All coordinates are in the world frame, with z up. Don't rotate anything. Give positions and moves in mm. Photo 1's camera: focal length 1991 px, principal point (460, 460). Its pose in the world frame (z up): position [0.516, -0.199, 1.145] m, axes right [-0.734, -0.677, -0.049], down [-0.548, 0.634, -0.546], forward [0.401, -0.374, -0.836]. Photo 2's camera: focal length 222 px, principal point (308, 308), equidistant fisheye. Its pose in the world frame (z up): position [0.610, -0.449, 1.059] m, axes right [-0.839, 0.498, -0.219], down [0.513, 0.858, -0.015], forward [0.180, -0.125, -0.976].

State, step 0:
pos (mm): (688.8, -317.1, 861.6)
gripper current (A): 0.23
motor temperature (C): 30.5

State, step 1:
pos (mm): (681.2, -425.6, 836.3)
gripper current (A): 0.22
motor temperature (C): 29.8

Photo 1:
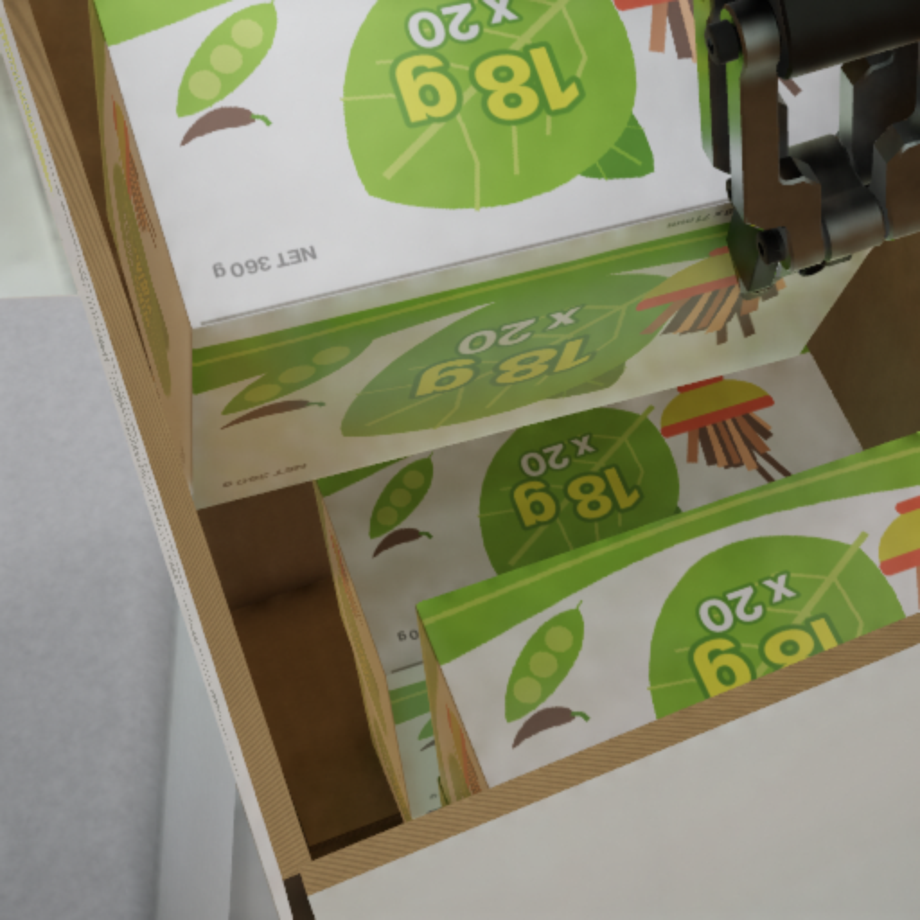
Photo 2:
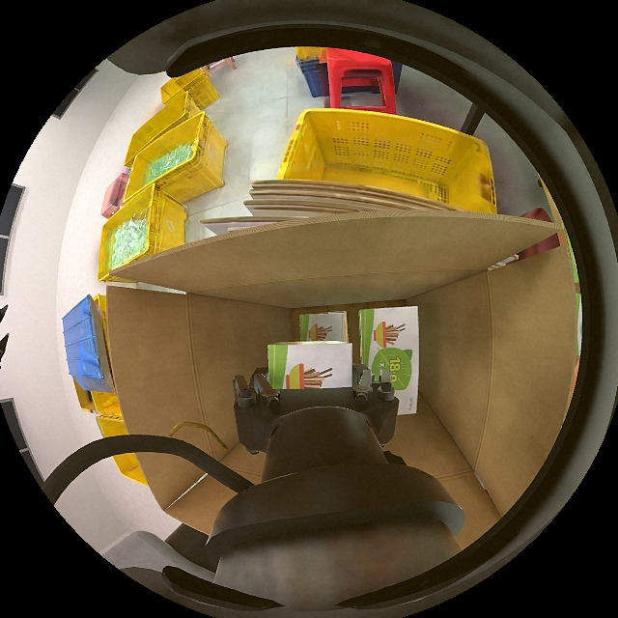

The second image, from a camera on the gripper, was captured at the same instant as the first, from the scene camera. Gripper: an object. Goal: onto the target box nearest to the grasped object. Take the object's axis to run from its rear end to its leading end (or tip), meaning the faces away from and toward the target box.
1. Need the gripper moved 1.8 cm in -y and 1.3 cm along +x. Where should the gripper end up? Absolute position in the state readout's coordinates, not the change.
(694.2, -443.6, 836.3)
